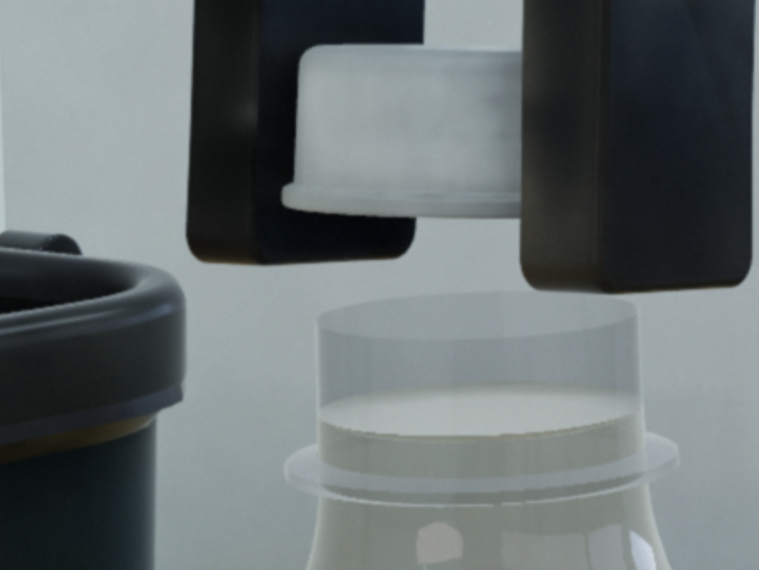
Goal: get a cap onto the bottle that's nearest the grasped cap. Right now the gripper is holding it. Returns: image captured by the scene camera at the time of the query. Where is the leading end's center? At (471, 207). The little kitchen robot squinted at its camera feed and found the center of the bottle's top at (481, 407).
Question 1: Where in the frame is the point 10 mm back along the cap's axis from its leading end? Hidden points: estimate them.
(473, 78)
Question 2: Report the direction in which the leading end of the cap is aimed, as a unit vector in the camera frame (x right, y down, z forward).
[-0.01, 1.00, -0.02]
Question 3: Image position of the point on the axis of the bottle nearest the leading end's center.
(474, 207)
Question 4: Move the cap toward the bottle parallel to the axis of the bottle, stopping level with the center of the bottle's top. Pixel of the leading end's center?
(478, 407)
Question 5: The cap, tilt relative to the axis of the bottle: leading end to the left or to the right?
left
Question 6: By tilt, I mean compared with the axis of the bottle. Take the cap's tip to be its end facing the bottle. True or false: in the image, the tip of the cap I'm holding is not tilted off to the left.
False
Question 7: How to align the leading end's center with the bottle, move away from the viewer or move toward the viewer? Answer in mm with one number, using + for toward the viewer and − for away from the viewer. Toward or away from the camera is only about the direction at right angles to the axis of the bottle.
0
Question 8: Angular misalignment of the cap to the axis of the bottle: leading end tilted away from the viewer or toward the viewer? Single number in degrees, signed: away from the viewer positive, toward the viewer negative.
-3
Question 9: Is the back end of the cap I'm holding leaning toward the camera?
No.
